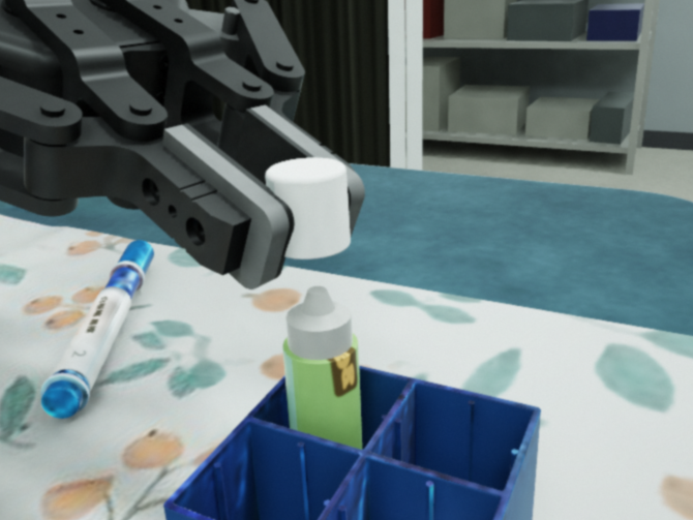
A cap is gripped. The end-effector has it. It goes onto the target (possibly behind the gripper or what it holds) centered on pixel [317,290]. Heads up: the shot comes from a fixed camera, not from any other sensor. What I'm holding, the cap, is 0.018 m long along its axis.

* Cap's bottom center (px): [311, 244]
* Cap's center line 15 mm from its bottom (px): [306, 181]
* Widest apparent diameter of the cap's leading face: 78 px
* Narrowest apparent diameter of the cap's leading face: 29 px
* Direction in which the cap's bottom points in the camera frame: [0.06, 0.93, 0.35]
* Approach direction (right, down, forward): [0.05, 0.93, 0.37]
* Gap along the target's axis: 9.9 mm
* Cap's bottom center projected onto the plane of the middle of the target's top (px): [313, 283]

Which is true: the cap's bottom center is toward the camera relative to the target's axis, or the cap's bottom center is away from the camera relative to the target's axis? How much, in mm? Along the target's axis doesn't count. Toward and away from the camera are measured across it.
Away, 3.6 mm

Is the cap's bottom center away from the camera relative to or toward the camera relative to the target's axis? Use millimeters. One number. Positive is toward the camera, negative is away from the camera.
-3.6
